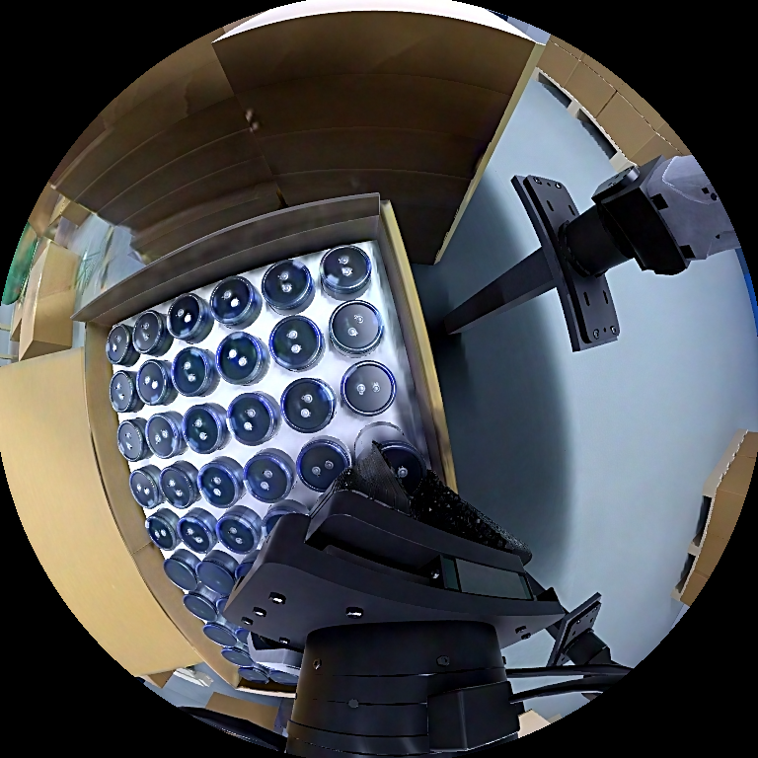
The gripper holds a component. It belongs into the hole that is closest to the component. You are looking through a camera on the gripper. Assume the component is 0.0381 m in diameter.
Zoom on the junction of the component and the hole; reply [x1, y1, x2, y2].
[330, 380, 440, 490]
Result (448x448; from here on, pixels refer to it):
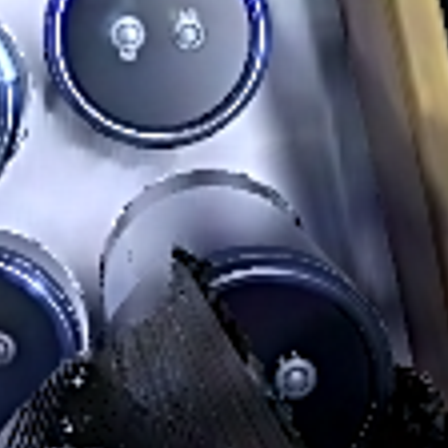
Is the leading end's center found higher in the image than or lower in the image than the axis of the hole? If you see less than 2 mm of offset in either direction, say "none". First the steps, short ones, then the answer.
Leading end at (209, 288), hole at (207, 274)
Gap along the axis ≈ 9.1 mm
Pushed straight in, it lands at (203, 277)
Its miss has a component of 3.1 px down in the image
Scale that way ≈ 5.19 px/mm
Offset = 3.1 / 5.19 = 0.6 mm
So: none
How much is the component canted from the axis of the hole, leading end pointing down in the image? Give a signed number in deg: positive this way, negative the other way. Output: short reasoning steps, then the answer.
Leading end at (209, 288)
10 mm back along its center line: (217, 305)
If it were straight, that would be at (215, 302)
The difference has a component of 3.2 px down in the image
At about 5.66 px/mm, that's 3.2 / 5.66 = 0.6 mm
Its rear end leans asin(0.6 / 10) = 3° that way, so its leading end points up in the image
So: -3
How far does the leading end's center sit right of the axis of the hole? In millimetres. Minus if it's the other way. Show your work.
Leading end at (209, 288), hole at (207, 274)
Gap along the axis ≈ 9.1 mm
Pushed straight in, it lands at (203, 277)
Its miss has a component of 3.4 px left
Scale that way ≈ 5.31 px/mm
Offset = 3.4 / 5.31 = 0.6 mm
So: -0.6
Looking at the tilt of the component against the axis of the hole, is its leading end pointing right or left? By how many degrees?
2 deg left
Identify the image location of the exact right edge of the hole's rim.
(311, 270)
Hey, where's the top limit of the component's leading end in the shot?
(210, 184)
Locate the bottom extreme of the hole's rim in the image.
(207, 374)
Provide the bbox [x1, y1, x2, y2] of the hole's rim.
[101, 169, 308, 373]
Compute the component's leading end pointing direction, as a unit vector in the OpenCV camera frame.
[-0.14, -0.03, 0.99]
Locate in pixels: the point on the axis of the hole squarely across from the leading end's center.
(212, 285)
